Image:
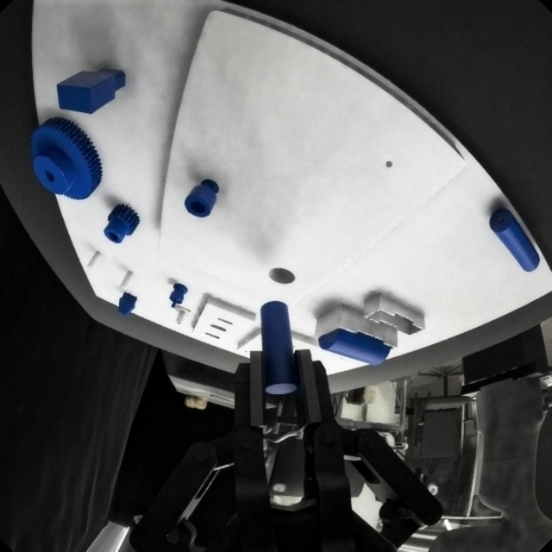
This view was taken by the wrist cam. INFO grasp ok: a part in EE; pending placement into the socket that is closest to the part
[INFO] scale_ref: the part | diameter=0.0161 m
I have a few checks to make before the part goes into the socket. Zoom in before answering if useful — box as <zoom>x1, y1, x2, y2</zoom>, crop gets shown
<zoom>160, 230, 350, 420</zoom>
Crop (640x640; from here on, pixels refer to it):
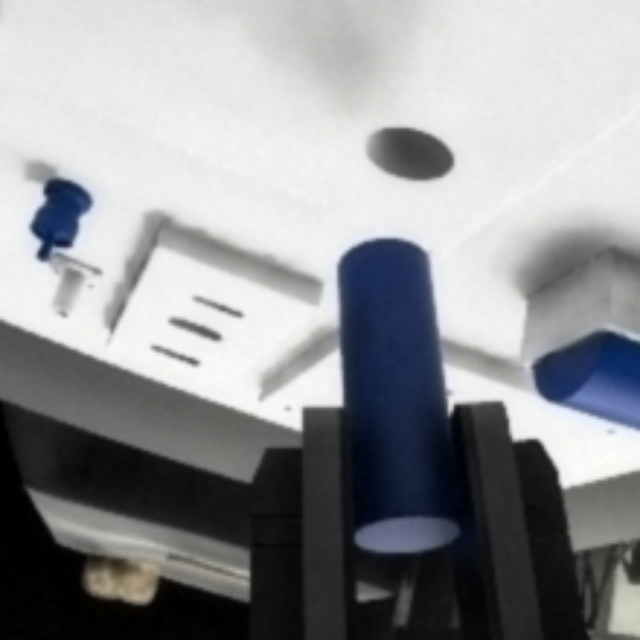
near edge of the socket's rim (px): (414, 129)
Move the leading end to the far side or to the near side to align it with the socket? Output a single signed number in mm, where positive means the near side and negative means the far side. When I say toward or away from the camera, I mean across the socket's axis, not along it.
0
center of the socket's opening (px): (408, 155)
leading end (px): (383, 265)
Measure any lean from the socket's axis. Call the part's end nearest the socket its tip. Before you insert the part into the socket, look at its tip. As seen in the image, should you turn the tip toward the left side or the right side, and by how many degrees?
The right side, 14 degrees
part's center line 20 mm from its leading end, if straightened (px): (358, 372)
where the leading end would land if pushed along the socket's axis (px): (408, 155)
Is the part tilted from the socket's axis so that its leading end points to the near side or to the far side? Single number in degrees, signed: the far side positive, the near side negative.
13
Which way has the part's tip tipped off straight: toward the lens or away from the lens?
Away from the lens, by 13°.
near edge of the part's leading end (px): (387, 235)
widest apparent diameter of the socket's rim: 91 px
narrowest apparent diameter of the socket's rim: 49 px
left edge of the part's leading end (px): (337, 263)
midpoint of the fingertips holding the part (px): (401, 473)
